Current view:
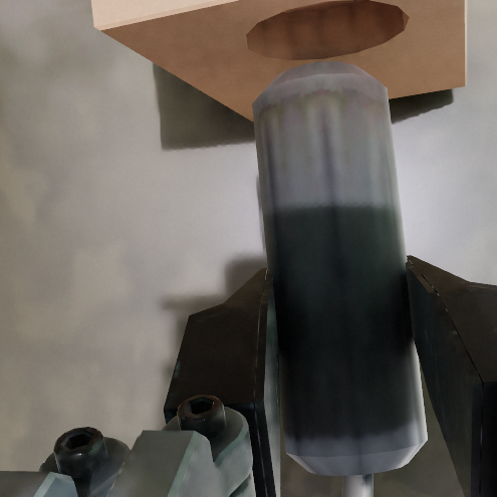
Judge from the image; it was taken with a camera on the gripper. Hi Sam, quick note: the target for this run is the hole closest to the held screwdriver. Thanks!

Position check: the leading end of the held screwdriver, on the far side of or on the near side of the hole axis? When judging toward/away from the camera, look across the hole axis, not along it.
Far side
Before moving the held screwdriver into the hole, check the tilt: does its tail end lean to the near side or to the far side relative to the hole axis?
Near side
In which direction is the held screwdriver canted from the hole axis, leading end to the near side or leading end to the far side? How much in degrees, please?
7° to the far side
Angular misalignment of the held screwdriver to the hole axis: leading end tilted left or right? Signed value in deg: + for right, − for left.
1
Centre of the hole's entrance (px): x=325, y=33
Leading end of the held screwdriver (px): x=318, y=80
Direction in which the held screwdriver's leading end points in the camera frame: [-0.08, -0.99, 0.08]
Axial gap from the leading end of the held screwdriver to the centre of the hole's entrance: 7 mm
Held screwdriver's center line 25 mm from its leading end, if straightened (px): x=330, y=203
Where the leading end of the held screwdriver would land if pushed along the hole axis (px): x=314, y=43
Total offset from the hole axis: 6 mm
